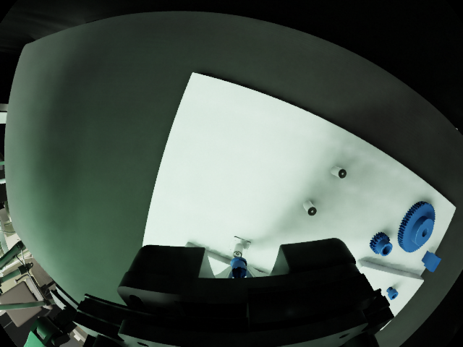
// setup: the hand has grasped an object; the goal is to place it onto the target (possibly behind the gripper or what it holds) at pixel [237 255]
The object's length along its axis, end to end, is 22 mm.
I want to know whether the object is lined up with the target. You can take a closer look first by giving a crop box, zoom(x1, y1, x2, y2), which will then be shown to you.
zoom(200, 200, 300, 300)
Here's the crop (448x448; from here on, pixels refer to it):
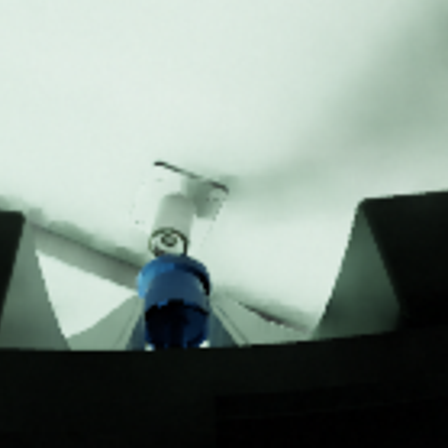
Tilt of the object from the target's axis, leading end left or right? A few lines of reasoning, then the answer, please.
Leading end at (174, 280)
20 mm back along its center line: (176, 345)
If it were straight, that would be at (161, 343)
The difference has a component of 14.9 px right
At about 5.6 px/mm, that's 14.9 / 5.6 = 2.7 mm
Its back end leans asin(2.7 / 20) = 8° that way, so its leading end points left
=> Left
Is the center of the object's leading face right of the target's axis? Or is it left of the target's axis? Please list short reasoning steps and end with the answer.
Leading end at (174, 280), target at (167, 246)
Gap along the axis ≈ 6.6 mm
Pushed straight on, it lands at (178, 262)
Its miss has a component of 13.4 px right
Scale that way ≈ 4.89 px/mm
Offset = 13.4 / 4.89 = 2.7 mm
=> Right
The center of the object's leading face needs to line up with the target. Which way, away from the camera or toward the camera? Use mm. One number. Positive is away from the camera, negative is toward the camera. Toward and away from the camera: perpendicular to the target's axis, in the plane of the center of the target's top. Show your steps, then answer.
Leading end at (174, 280), target at (167, 246)
Gap along the axis ≈ 6.6 mm
Pushed straight on, it lands at (178, 262)
Its miss has a component of 13.9 px away from the camera
Scale that way ≈ 3.93 px/mm
Offset = 13.9 / 3.93 = 3.5 mm
=> -3.5
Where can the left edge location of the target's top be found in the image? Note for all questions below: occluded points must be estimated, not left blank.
(147, 242)
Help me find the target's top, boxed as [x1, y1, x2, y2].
[147, 229, 188, 262]
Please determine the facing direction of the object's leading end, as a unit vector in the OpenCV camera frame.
[0.02, -0.18, 0.98]
